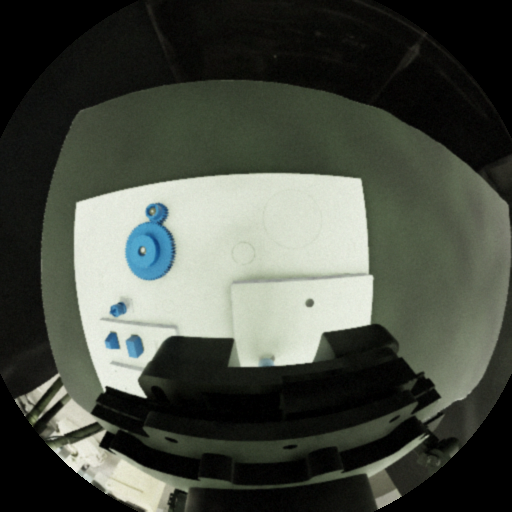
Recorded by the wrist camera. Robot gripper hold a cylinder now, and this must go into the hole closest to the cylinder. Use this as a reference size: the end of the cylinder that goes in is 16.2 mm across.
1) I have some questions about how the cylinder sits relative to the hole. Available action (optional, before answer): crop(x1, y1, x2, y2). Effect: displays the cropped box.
crop(230, 310, 330, 410)
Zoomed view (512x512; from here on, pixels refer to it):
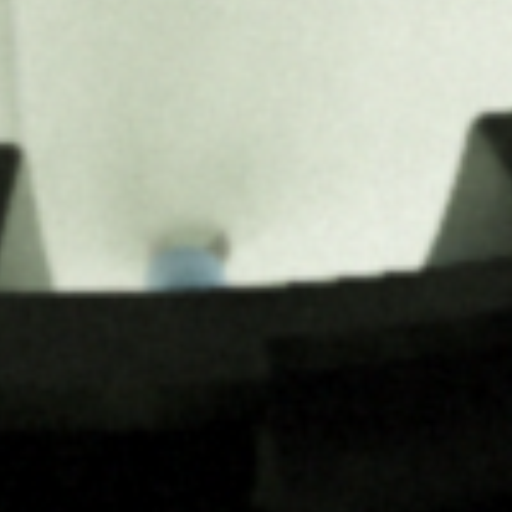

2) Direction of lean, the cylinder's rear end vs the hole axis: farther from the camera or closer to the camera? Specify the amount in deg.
Unclear from this view: somewhere between 33° closer and 2° closer. I'd look again from closer, or from another side.

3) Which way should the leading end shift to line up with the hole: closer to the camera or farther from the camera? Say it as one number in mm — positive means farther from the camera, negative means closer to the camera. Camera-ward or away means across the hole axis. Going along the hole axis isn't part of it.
1.8

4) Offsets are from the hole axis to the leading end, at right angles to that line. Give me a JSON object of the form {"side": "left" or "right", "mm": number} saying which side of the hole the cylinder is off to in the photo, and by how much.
{"side": "left", "mm": 1.6}

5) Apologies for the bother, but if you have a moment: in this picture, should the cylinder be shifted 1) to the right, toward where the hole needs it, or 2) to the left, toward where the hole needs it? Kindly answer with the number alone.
1

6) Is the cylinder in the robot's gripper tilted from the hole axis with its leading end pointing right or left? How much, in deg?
Unclear from this view: somewhere between 17° left and 14° right. A closer look or another angle would help.

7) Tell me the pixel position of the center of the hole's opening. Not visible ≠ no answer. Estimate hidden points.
(189, 252)

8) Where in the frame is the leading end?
(185, 283)

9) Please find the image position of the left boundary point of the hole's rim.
(147, 257)

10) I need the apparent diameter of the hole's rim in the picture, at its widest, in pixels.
83 px

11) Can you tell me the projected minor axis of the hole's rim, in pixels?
68 px

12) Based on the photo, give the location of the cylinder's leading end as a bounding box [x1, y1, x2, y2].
[142, 244, 227, 321]

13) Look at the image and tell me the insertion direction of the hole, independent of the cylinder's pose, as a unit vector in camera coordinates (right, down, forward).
[-0.02, -0.01, 1.00]

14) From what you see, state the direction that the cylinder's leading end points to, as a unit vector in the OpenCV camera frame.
[0.02, 0.26, 0.96]

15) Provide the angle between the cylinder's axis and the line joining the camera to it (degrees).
17°

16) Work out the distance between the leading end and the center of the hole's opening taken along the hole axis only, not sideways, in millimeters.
14.4 mm

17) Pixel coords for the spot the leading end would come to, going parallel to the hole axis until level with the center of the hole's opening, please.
(180, 245)
